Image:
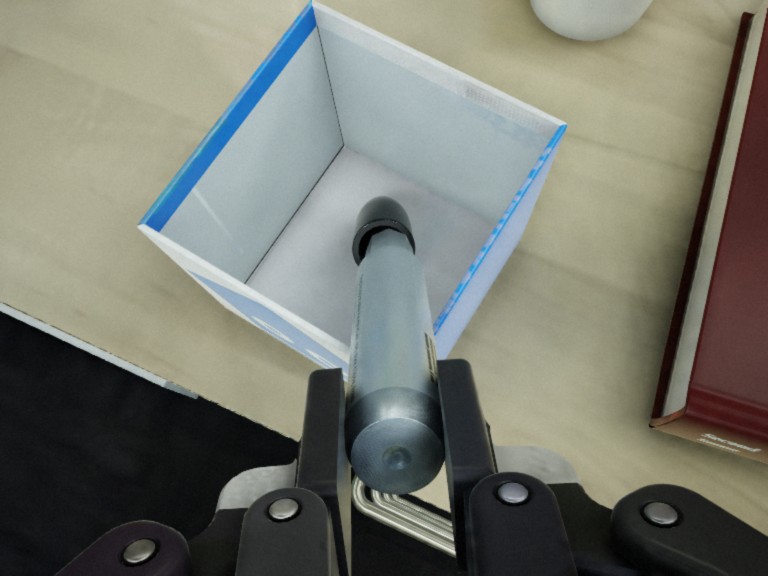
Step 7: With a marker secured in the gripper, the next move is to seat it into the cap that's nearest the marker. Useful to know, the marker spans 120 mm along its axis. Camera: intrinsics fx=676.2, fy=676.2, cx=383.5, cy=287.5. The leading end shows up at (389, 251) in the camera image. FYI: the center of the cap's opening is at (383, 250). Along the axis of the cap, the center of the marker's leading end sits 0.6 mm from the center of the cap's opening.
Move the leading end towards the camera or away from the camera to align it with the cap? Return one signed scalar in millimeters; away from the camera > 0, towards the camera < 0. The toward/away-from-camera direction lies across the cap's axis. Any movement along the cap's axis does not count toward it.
-0.3
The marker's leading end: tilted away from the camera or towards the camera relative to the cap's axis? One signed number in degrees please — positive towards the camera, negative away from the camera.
1
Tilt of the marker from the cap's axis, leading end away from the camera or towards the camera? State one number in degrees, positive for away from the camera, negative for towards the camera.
-1
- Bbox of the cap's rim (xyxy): [358, 225, 409, 273]
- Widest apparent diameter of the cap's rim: 51 px
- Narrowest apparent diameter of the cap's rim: 48 px
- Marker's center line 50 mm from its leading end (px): (390, 310)
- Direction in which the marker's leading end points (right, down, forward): [0.00, -0.38, 0.92]
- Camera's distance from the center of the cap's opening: 23.6 cm
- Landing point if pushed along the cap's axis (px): (389, 250)
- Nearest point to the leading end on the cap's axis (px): (383, 250)
